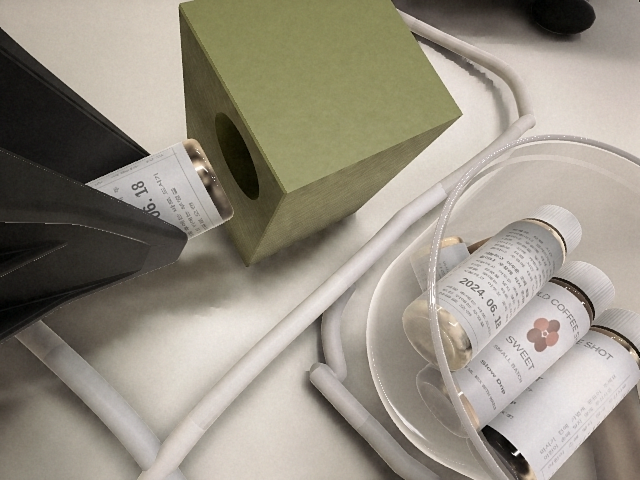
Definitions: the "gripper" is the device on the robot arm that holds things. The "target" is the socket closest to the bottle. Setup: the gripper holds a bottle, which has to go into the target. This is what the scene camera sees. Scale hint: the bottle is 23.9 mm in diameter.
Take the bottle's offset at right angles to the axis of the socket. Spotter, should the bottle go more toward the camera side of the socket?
Yes

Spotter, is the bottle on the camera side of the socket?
No

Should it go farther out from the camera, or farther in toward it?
Farther in toward the camera, 3.7 mm.

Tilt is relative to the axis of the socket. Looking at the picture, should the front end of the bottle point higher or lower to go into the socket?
lower

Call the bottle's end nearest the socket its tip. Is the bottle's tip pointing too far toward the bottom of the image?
No

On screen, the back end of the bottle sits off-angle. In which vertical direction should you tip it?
Up

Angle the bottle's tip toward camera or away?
away

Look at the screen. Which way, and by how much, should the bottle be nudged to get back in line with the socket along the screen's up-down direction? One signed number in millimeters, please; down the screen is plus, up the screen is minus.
-2.7 mm

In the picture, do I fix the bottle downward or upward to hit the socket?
Fix it upward in the picture.
